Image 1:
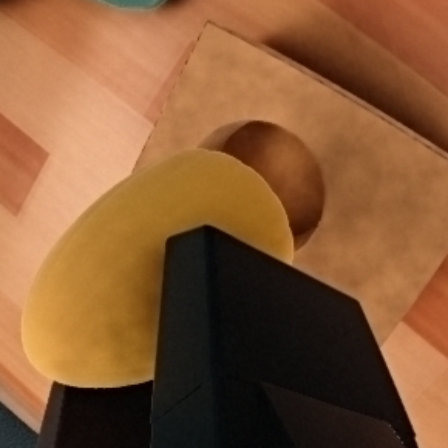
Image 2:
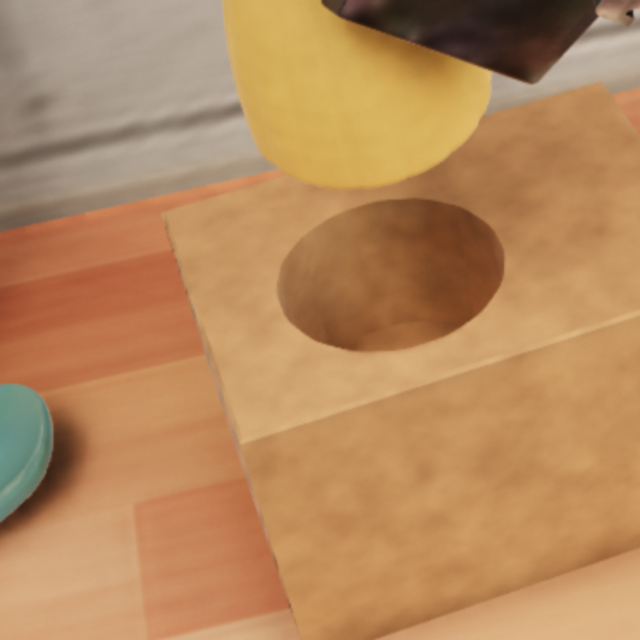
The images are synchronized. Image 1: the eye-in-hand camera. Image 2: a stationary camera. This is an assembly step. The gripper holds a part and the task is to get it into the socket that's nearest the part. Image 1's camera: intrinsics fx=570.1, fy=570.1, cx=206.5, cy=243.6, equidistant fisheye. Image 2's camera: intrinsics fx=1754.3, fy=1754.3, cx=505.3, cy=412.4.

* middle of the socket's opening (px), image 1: (251, 193)
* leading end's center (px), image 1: (207, 240)
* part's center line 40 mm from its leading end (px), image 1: (51, 343)
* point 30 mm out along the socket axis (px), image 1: (211, 219)
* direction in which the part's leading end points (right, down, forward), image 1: [0.47, -0.32, 0.82]
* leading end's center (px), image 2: (369, 95)
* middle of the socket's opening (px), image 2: (390, 271)
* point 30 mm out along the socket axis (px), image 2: (356, 101)
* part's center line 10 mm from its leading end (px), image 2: (353, 41)
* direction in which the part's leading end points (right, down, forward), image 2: [0.15, 0.53, 0.84]
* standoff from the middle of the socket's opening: 32.3 mm
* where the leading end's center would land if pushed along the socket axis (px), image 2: (405, 280)
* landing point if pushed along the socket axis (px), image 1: (251, 207)
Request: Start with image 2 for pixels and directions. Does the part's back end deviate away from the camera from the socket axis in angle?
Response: no
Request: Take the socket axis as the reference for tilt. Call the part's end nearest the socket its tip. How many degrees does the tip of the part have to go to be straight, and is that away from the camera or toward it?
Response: 11°, toward the camera
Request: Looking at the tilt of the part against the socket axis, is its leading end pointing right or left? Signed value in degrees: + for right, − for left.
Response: 4
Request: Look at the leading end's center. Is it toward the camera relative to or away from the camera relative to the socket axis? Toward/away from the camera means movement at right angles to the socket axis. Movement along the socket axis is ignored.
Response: toward
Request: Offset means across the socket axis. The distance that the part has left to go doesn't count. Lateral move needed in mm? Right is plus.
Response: -1.9 mm
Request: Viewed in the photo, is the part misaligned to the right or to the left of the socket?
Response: Right
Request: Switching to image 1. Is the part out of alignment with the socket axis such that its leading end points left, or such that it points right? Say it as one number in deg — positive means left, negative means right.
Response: -10
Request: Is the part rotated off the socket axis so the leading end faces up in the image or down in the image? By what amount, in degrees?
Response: up, 6 degrees
